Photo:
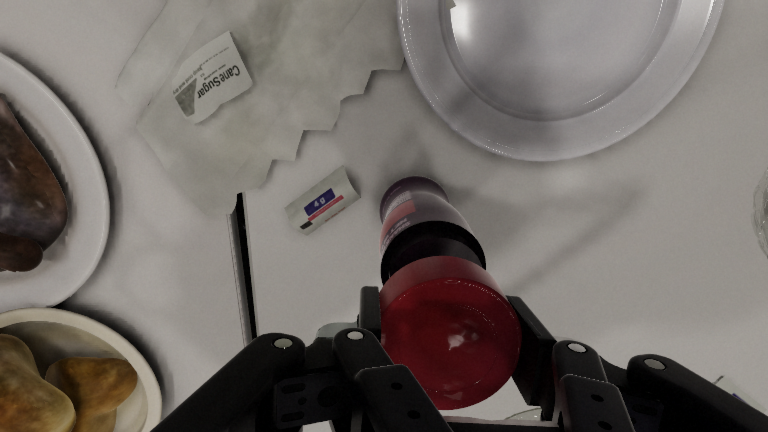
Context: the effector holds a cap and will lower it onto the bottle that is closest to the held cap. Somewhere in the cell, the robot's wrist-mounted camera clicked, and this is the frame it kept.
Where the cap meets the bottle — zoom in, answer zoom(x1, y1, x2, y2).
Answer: zoom(310, 90, 580, 360)
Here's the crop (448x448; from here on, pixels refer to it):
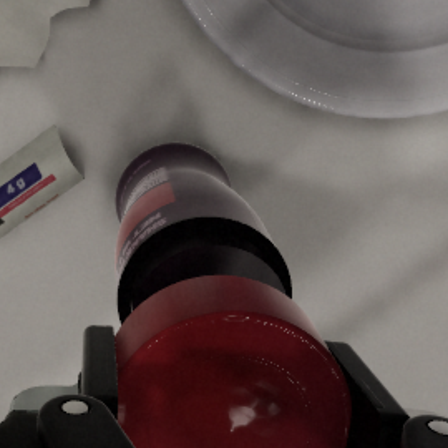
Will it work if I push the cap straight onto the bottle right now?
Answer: Not yet. Tilt the cap's rear end 3° away from the viewer, pivoting on its leading end. Move the cap 3 mm to the right and 3 mm away from the viewer. Then slide it straight on.
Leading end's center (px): (215, 378)
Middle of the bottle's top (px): (210, 318)
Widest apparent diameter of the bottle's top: 158 px
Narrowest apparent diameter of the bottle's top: 140 px
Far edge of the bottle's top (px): (229, 384)
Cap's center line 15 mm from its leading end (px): (225, 414)
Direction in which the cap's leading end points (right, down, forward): [-0.01, -0.26, 0.96]
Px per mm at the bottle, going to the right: 3.7
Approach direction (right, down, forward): [-0.03, -0.32, 0.95]
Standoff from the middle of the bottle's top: 33 mm
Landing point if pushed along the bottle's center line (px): (197, 312)
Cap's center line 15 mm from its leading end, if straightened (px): (226, 418)
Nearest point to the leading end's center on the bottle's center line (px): (231, 385)
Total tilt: 3°
